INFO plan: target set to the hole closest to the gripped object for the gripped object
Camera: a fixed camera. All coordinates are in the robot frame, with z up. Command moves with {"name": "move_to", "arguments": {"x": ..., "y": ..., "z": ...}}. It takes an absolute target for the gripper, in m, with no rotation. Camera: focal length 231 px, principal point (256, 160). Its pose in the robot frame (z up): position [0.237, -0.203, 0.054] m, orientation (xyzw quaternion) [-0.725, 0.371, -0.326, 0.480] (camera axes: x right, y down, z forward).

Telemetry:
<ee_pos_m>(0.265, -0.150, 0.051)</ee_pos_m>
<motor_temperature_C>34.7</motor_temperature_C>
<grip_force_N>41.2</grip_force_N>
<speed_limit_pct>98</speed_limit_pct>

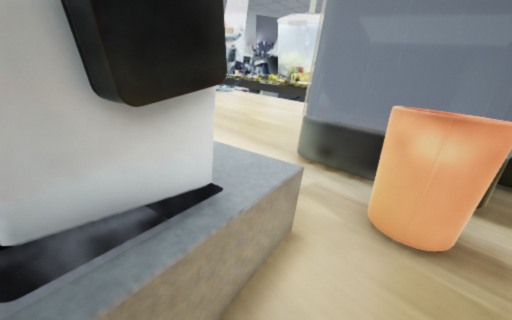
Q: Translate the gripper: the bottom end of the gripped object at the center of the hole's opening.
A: {"name": "move_to", "arguments": {"x": 0.263, "y": -0.151, "z": 0.049}}
